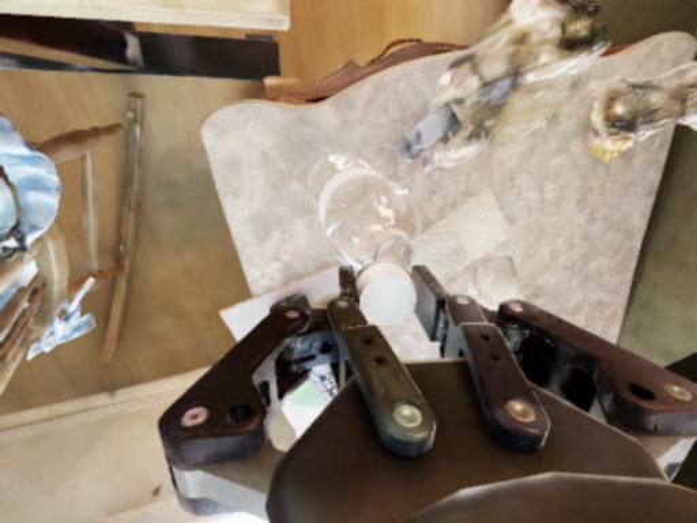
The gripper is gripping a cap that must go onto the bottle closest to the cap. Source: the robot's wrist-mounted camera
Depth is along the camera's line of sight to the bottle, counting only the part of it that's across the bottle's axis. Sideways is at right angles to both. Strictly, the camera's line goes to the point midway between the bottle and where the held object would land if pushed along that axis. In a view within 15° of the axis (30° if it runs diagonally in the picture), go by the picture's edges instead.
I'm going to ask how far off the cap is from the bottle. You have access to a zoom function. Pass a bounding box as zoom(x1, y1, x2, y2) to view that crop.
zoom(290, 190, 440, 340)
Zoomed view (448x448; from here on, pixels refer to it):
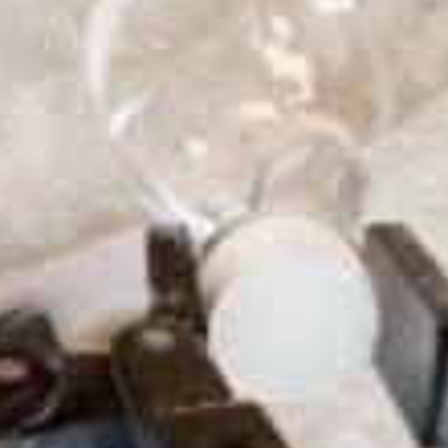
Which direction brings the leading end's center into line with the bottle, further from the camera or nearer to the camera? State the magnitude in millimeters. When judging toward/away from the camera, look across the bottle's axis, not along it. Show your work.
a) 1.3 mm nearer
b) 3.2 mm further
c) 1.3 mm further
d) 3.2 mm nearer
Leading end at (276, 286), bottle at (313, 192)
Gap along the axis ≈ 17.0 mm
Pushed straight on, it lands at (250, 241)
Its miss has a component of 6.1 px further from the camera
Scale that way ≈ 4.64 px/mm
Offset = 6.1 / 4.64 = 1.3 mm
Answer: a
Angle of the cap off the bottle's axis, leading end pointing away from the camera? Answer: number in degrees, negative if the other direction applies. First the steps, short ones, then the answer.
If it were straight, the cap would be seen about 34° from end-on
It's seen about 28° from end-on
Its tail end leans 34 - 28 = 6° nearer to the camera, so its leading end points further from the camera
Answer: 6
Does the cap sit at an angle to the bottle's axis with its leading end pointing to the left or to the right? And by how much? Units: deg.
Right, 4°
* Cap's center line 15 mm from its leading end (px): (292, 328)
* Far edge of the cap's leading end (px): (320, 350)
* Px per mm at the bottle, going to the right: 5.5
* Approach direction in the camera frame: [-0.19, -0.42, 0.89]
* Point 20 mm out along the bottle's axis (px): (351, 241)
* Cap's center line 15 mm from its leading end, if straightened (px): (303, 332)
